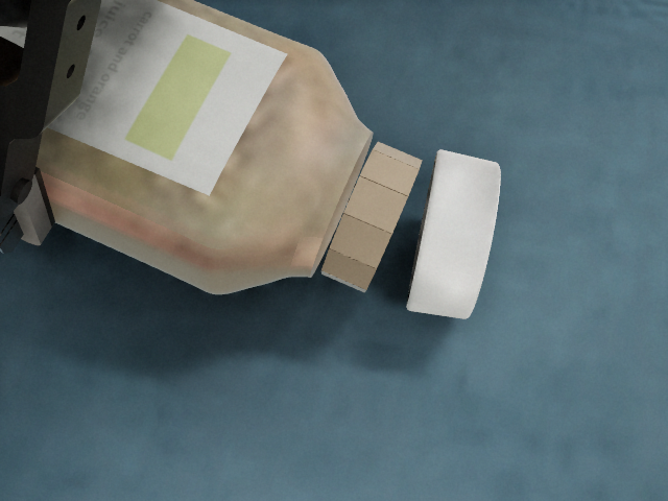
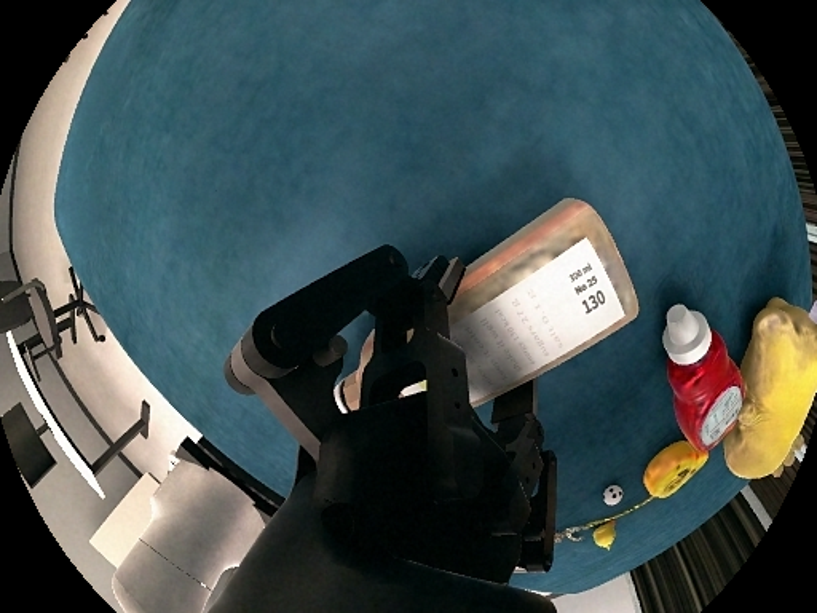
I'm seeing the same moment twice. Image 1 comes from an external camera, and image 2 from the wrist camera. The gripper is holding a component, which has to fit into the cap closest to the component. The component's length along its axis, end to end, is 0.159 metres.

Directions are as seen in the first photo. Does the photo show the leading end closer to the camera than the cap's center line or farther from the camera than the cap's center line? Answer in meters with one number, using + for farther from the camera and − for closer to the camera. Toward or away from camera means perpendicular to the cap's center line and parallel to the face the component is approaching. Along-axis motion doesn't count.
-0.0061
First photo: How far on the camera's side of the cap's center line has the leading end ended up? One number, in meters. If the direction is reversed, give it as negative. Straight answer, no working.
0.0061
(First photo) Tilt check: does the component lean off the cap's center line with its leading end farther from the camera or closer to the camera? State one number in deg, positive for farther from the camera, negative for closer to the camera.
2
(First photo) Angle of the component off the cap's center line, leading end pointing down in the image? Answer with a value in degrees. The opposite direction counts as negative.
12
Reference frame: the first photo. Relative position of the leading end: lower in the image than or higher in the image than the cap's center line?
Lower
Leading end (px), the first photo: (393, 227)
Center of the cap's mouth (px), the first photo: (421, 230)
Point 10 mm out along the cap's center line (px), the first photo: (383, 222)
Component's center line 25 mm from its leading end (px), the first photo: (300, 187)
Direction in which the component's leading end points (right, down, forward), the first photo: [0.92, 0.40, -0.04]
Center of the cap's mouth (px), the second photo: (364, 401)
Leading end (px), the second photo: (365, 397)
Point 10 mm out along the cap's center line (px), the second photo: (373, 393)
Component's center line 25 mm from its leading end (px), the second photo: (394, 382)
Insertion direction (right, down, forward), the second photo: [-0.65, 0.69, 0.32]
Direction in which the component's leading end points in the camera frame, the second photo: [-0.75, 0.51, 0.41]
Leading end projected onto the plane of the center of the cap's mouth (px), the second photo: (358, 403)
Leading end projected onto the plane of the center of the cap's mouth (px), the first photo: (421, 232)
